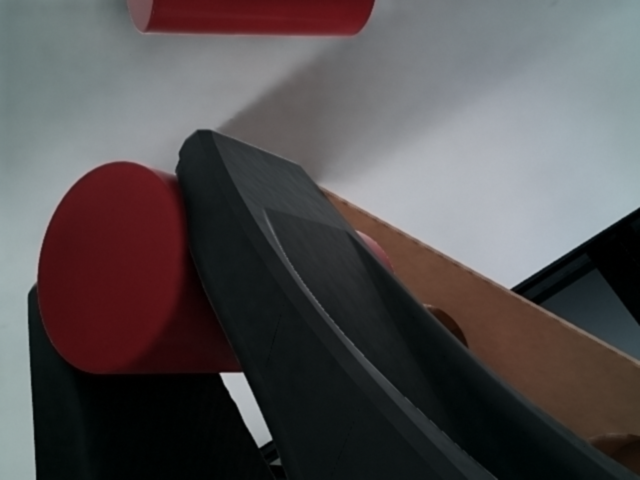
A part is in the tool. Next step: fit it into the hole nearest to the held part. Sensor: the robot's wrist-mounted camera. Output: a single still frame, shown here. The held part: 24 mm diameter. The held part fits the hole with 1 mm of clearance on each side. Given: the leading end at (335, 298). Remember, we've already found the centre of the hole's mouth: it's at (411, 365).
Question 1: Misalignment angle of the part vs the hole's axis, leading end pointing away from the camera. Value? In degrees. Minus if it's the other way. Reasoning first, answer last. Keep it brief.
Leading end at (335, 298)
30 mm back along its center line: (215, 281)
If it were straight, that would be at (210, 258)
The difference has a component of 11.0 px closer to the camera
At about 5.17 px/mm, that's 11.0 / 5.17 = 2.1 mm
Its rear end leans asin(2.1 / 30) = 4° that way, so its leading end points farther from the camera
Final answer: 4
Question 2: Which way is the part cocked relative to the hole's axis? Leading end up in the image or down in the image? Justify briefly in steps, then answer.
Leading end at (335, 298)
30 mm back along its center line: (215, 281)
If it were straight, that would be at (210, 258)
The difference has a component of 20.9 px down in the image
At about 7.47 px/mm, that's 20.9 / 7.47 = 2.8 mm
Its rear end leans asin(2.8 / 30) = 5° that way, so its leading end points up in the image
Final answer: up
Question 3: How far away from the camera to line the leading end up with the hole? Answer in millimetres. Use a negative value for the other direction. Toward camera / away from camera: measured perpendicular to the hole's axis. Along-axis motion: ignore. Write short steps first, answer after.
Leading end at (335, 298), hole at (411, 365)
Gap along the axis ≈ 34.1 mm
Pushed straight in, it lands at (429, 329)
Its miss has a component of 8.7 px closer to the camera
Scale that way ≈ 4.33 px/mm
Offset = 8.7 / 4.33 = 2.0 mm
Final answer: 2.0
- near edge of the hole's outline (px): (468, 382)
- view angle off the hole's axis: 29°
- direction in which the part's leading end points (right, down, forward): [0.55, 0.15, 0.82]
